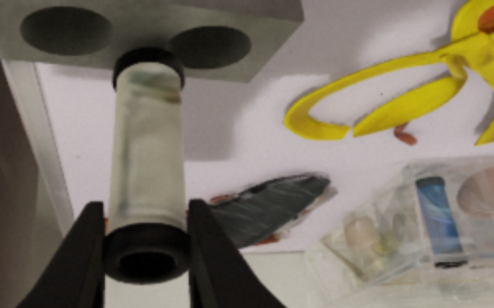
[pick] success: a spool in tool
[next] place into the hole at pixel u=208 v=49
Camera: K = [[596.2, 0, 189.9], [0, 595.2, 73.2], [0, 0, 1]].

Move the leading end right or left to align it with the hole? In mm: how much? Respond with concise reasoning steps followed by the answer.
Leading end at (148, 71), hole at (208, 49)
Gap along the axis ≈ 3.9 mm
Pushed straight in, it lands at (148, 58)
Its miss has a component of 60.5 px left
Scale that way ≈ 3.82 px/mm
Offset = 60.5 / 3.82 = 15.8 mm
Answer: Right, 15.8 mm
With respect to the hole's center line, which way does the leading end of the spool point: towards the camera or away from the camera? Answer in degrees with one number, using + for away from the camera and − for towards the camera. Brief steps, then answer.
If it were straight, the spool would be seen about 62° from end-on
It's seen about 46° from end-on
Its tail end leans 62 - 46 = 16° towards the camera, so its leading end points away from the camera
Answer: 16
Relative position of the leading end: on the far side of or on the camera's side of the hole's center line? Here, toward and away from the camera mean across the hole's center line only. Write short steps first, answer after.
Leading end at (148, 71), hole at (208, 49)
Gap along the axis ≈ 3.9 mm
Pushed straight in, it lands at (148, 58)
Its miss has a component of 5.3 px away from the camera
Scale that way ≈ 1.9 px/mm
Offset = 5.3 / 1.9 = 2.8 mm
Answer: Far side
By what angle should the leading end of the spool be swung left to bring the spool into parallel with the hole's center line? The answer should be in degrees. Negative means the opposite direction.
-1
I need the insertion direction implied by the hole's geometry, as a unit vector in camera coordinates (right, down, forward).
[-0.06, -0.88, 0.47]
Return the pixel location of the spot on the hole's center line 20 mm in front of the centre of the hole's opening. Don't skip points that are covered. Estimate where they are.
(214, 119)
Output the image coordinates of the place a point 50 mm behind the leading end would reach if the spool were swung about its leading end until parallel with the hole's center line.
(155, 269)
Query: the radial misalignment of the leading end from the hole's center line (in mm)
16.1 mm
